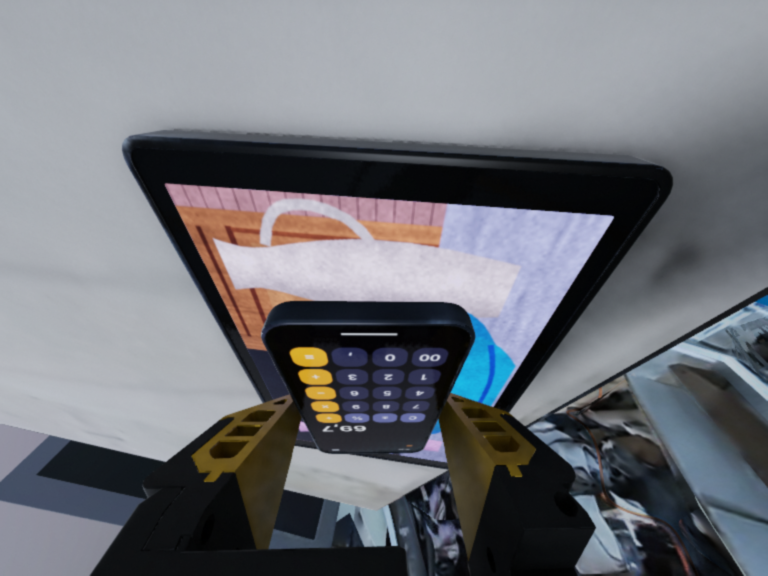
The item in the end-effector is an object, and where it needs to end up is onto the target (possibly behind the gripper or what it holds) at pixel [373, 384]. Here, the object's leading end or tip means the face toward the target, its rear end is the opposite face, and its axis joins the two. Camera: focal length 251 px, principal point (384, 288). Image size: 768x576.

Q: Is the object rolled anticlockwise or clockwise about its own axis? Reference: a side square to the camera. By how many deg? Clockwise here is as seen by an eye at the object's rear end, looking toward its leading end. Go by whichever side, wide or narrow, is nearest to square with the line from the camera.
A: 1° anticlockwise
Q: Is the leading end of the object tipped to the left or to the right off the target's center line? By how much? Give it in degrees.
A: 8° left
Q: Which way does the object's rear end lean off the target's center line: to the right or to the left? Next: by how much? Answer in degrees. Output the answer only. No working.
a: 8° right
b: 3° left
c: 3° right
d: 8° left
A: a
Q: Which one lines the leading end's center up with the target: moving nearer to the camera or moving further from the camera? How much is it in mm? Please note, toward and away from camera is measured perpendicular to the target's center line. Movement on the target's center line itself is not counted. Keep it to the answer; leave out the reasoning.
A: 10 mm further
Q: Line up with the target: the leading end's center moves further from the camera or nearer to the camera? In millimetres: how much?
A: 10 mm further
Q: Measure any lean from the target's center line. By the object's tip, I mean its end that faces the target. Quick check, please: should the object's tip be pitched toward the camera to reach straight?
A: No
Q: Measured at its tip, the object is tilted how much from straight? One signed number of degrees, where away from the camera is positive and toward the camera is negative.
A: -3°
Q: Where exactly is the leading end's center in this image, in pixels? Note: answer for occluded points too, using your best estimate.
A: (371, 393)
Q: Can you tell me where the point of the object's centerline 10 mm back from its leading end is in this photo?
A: (370, 412)
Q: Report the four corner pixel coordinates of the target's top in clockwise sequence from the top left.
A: (106, 132), (694, 165), (465, 472), (285, 444)
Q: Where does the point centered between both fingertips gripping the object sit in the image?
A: (371, 402)
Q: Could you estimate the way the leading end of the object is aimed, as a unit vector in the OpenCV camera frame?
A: [-0.02, -0.68, 0.73]
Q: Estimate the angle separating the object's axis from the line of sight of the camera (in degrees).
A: 66
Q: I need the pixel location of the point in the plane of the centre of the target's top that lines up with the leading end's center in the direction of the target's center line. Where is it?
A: (374, 376)
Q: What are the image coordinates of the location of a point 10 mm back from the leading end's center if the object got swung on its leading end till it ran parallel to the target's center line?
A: (368, 411)
